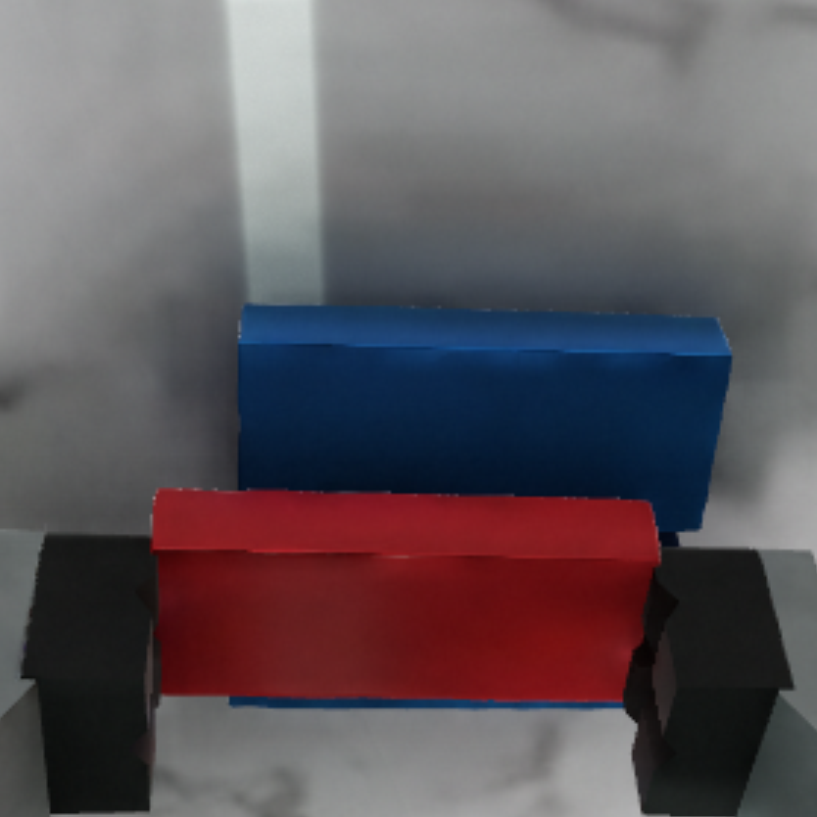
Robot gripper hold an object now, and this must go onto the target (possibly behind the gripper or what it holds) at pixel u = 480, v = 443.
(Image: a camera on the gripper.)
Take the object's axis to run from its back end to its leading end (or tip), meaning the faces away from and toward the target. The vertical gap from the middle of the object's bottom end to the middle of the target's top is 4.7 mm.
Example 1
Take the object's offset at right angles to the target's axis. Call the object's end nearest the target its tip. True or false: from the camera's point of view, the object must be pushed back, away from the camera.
False
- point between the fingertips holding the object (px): (399, 576)

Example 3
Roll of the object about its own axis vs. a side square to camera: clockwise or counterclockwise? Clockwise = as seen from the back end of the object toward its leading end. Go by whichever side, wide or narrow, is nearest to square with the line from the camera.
clockwise
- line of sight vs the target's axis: 36 degrees

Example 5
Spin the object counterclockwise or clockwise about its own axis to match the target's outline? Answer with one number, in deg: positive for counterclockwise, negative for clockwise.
1

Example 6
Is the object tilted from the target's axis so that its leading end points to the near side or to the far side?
near side
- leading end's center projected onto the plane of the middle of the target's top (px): (397, 535)

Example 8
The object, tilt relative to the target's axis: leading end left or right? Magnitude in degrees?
right, 1 degree
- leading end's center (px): (399, 567)

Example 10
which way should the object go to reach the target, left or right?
right

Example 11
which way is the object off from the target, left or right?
left
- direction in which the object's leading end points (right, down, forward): [-0.05, -0.65, 0.76]
